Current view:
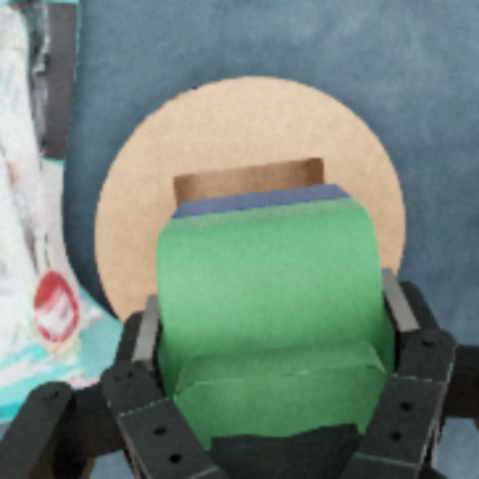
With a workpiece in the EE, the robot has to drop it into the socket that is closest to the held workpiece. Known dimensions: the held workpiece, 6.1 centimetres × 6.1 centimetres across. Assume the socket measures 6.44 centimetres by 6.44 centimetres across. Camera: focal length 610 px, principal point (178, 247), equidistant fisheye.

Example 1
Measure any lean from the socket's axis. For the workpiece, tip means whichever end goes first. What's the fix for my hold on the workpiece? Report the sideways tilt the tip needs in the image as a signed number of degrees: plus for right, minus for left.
-9.4°
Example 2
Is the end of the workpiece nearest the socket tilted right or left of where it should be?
right
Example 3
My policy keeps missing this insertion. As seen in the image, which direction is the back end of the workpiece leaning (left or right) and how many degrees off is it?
Left, 9.4 degrees
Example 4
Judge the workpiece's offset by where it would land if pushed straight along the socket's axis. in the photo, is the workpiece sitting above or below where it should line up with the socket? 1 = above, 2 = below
2
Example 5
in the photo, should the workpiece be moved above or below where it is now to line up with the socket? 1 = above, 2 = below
1
